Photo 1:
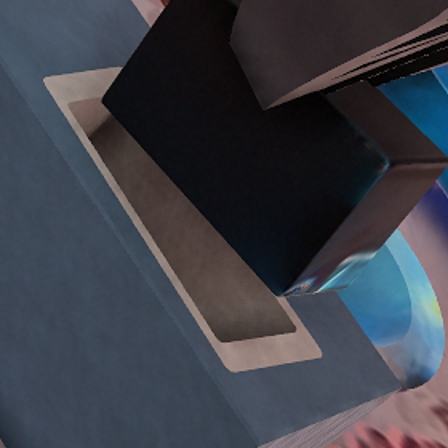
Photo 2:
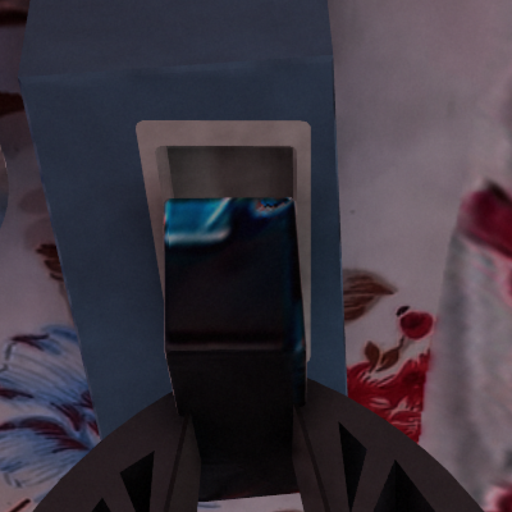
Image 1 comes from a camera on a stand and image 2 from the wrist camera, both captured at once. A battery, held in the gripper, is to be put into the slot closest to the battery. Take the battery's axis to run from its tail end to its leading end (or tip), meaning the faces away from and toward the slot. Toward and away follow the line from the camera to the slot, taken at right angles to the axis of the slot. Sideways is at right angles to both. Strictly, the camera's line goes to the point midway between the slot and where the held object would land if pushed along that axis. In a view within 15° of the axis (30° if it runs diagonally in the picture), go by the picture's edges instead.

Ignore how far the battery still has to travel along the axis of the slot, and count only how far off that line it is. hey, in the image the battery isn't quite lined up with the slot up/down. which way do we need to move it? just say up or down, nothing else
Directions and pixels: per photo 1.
up
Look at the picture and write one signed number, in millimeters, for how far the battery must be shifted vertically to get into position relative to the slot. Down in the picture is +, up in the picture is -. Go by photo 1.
-1.5 mm
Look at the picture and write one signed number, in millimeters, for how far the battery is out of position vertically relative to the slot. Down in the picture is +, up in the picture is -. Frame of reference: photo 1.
+1.5 mm
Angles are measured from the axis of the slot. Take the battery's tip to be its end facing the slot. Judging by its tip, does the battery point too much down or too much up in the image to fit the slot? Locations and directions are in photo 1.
down
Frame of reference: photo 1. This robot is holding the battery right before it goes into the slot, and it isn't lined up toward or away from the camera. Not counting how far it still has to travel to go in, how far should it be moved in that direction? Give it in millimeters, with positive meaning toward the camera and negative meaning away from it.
-0.8 mm
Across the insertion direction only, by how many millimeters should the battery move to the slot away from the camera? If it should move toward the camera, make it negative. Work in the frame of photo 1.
+0.8 mm
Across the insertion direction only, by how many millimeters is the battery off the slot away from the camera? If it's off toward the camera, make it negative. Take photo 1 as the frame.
-0.8 mm
